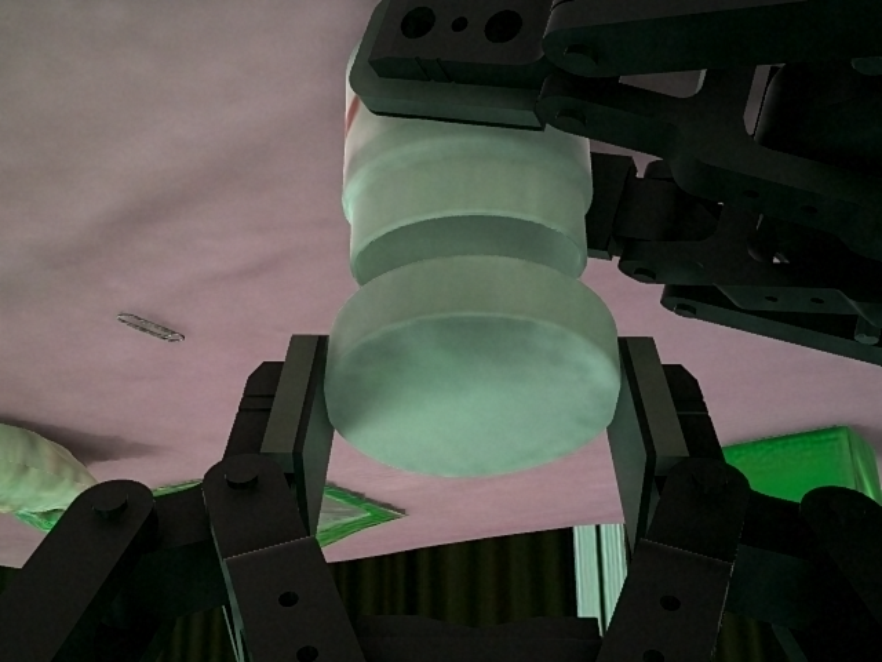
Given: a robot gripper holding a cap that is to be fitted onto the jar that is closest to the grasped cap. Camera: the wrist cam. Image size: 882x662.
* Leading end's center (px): (472, 346)
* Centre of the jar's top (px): (469, 270)
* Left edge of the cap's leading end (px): (330, 349)
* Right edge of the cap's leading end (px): (616, 343)
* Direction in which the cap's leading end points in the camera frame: [0.00, -0.80, 0.60]
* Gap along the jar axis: 14.9 mm
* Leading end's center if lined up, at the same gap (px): (471, 341)
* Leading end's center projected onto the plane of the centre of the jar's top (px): (470, 275)
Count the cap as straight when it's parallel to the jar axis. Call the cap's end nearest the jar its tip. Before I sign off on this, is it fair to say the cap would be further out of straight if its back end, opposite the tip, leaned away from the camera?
No
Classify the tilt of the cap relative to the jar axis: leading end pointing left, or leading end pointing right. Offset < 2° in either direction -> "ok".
ok
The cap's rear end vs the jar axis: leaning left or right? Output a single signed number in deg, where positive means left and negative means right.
0
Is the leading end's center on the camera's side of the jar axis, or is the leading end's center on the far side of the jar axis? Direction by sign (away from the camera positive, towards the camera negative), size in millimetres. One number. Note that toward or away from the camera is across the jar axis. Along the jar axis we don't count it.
+2.3
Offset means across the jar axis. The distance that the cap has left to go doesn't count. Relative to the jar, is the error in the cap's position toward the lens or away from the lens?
Away from the lens
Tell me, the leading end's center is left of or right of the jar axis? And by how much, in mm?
Right, 0.2 mm
